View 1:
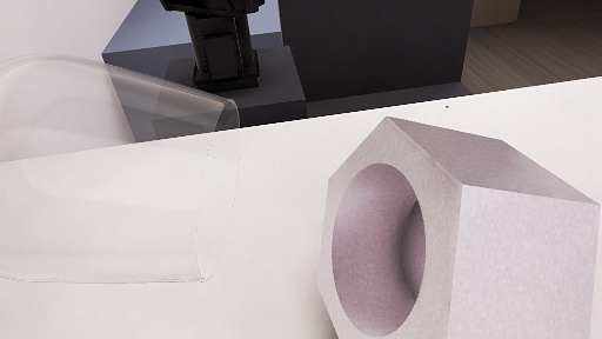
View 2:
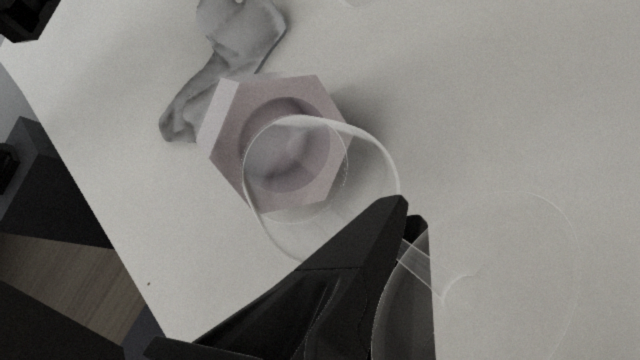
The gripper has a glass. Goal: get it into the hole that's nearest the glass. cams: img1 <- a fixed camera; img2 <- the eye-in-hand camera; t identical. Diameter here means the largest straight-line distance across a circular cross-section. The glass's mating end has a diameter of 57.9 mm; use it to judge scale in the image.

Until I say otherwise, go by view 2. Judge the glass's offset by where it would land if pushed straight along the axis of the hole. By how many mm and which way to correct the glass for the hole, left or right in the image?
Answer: 14.2 mm right
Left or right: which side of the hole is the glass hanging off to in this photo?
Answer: left
